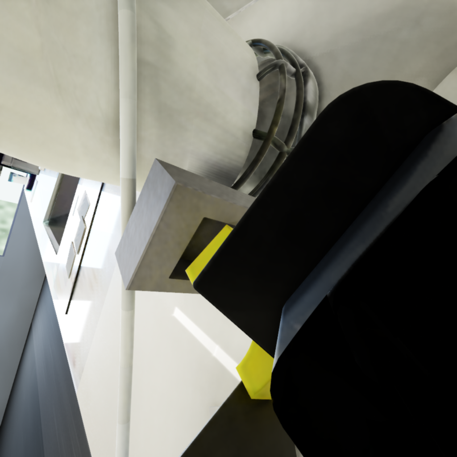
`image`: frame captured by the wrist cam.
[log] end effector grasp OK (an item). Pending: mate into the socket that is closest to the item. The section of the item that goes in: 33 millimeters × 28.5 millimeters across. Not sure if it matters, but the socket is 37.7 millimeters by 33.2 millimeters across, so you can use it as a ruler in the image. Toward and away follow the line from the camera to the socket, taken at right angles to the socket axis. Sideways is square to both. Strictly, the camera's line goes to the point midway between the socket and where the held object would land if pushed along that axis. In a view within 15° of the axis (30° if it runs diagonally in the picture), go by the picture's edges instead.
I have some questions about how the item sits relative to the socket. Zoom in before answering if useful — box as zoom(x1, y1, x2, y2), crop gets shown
zoom(120, 160, 320, 360)
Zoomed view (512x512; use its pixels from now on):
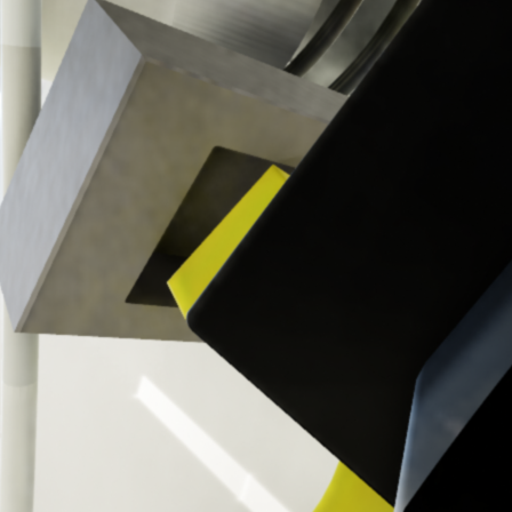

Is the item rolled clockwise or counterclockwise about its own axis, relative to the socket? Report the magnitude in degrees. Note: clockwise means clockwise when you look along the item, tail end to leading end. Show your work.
Across its leading end, its midline runs from x=227, y=308 to x=322, y=196
Matched to the socket, that would run from x=241, y=311 to x=309, y=191
So it's rolled about 14° clockwise
Answer: clockwise, 14 degrees

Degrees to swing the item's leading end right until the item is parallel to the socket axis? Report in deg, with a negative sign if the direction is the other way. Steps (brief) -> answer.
Leading end at x=274, y=253
10 mm back along its center line: x=298, y=285
If it were straight, that would be at x=300, y=286
The difference has a component of 1.1 px left
At about 5.56 px/mm, that's 1.1 / 5.56 = 0.2 mm
Its tail end leans asin(0.2 / 10) = 1° that way, so its leading end points right
Answer: -1

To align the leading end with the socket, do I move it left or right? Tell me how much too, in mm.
left, 2.4 mm

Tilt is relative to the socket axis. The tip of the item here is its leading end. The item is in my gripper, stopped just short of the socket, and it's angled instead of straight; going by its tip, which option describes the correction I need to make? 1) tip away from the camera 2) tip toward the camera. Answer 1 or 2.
2

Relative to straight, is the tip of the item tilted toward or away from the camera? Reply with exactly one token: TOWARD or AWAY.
AWAY

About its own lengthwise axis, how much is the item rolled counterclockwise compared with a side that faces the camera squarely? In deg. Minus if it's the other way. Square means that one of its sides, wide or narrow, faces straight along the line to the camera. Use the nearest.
18

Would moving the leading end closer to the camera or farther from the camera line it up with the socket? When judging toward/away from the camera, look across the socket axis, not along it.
closer

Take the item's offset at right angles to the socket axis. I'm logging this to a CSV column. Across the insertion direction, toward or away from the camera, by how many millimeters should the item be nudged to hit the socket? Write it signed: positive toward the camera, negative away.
5.5

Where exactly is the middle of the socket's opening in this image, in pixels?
x=249, y=241

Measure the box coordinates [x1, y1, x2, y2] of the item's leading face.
[165, 159, 370, 331]

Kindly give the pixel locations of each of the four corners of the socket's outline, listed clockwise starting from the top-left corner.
x=207, y=142, x=361, y=186, x=282, y=317, x=125, y=302

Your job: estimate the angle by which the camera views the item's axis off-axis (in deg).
46 degrees

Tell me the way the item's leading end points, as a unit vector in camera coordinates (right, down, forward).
[-0.43, -0.49, 0.75]

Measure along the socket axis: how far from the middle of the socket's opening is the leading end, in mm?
1.3 mm

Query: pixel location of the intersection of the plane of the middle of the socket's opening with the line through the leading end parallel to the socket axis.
x=271, y=249

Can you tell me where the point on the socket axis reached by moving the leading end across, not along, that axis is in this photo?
x=252, y=245

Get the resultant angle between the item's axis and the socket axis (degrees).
3 degrees
